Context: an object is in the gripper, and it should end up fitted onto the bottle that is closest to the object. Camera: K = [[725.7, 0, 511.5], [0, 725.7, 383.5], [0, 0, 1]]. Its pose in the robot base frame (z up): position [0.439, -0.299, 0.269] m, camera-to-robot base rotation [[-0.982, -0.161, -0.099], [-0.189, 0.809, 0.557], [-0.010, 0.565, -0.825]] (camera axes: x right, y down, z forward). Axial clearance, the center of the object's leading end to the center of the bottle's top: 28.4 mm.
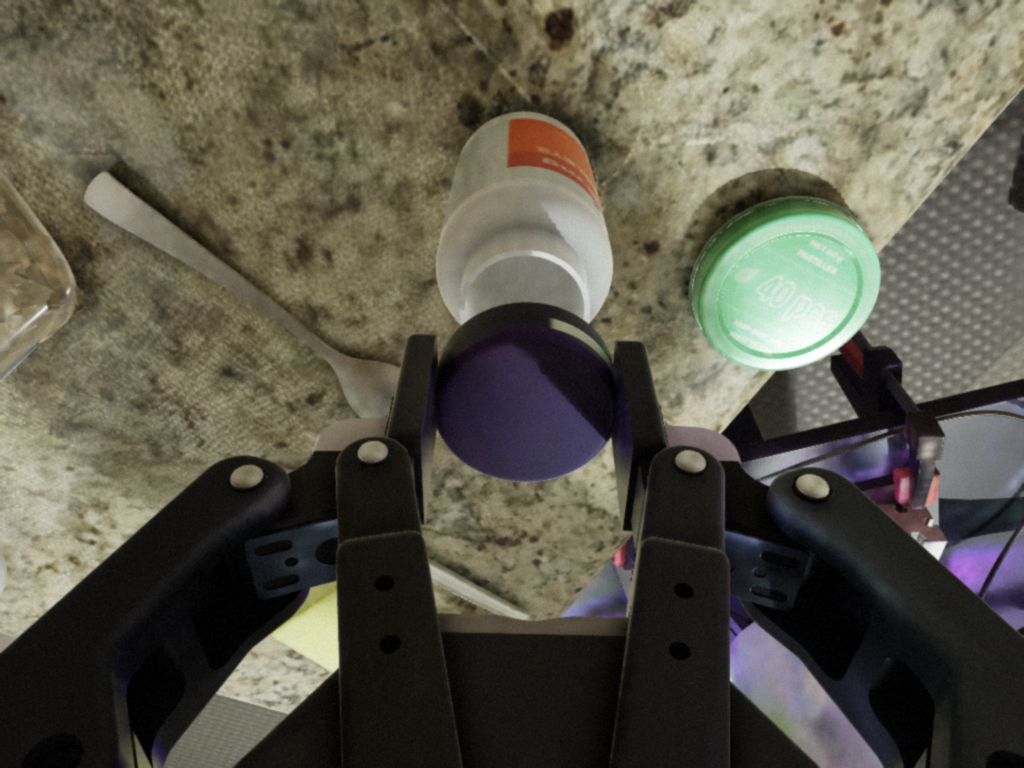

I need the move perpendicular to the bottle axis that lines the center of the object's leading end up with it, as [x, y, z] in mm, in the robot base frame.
[0.5, -2.0, 0.0]
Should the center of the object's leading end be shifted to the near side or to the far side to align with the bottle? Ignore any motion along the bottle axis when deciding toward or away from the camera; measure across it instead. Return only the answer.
Near side
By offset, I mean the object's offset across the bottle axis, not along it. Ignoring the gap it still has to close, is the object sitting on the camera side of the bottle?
No
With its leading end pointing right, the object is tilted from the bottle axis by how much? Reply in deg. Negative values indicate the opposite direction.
0
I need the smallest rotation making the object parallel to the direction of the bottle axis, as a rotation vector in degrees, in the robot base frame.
[0, 0, 0]
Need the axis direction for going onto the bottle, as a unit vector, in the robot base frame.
[0.00, 0.00, -1.00]
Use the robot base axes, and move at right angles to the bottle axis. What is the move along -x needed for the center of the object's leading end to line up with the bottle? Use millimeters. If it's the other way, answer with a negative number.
-0.5
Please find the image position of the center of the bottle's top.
(524, 310)
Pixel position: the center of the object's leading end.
(525, 378)
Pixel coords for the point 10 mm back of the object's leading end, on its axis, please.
(525, 404)
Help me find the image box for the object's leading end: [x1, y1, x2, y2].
[438, 300, 612, 445]
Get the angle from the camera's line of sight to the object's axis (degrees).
34°
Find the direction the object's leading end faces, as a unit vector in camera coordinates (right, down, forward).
[0.01, -0.57, 0.82]
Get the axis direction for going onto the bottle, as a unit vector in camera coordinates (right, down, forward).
[0.01, -0.57, 0.82]
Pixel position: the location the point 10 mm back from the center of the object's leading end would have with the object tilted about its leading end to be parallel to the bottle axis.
(525, 404)
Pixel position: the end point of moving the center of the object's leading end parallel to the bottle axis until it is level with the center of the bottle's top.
(524, 317)
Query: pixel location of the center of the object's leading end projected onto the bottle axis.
(525, 371)
